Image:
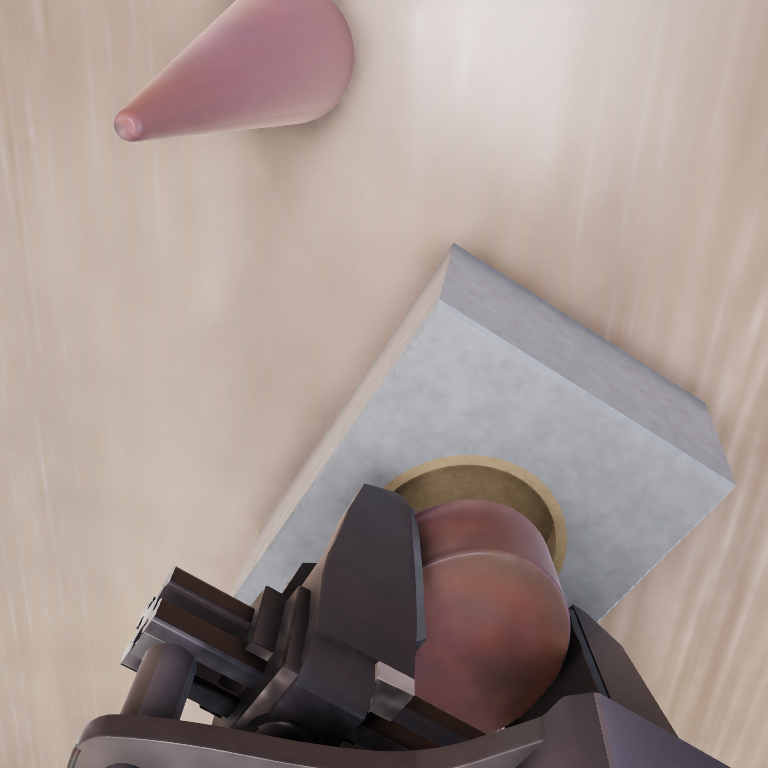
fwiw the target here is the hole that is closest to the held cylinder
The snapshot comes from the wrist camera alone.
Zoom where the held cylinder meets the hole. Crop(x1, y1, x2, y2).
crop(290, 380, 640, 730)
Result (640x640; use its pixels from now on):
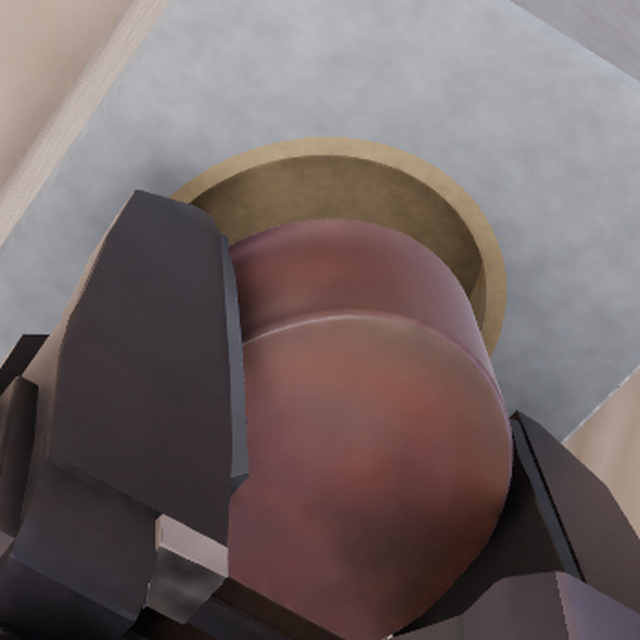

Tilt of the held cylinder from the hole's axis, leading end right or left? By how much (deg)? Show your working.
Leading end at [295, 389]
10 mm back along its center line: [303, 450]
If it were straight, that would be at [287, 457]
The difference has a component of 15.6 px right
At about 10.6 px/mm, that's 15.6 / 10.6 = 1.5 mm
Its tail end leans asin(1.5 / 10) = 9° that way, so its leading end points left
Answer: 9 degrees left

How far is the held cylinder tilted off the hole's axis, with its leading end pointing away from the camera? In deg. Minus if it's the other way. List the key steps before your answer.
If it were straight, the held cylinder would be seen about 40° from end-on
It's seen about 34° from end-on
Its tail end leans 40 - 34 = 6° towards the camera, so its leading end points away from the camera
Answer: 6
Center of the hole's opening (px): [303, 315]
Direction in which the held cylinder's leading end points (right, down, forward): [-0.01, -0.36, 0.93]
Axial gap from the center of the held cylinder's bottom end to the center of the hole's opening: 11.6 mm
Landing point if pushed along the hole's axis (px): [304, 318]
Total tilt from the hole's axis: 11 degrees
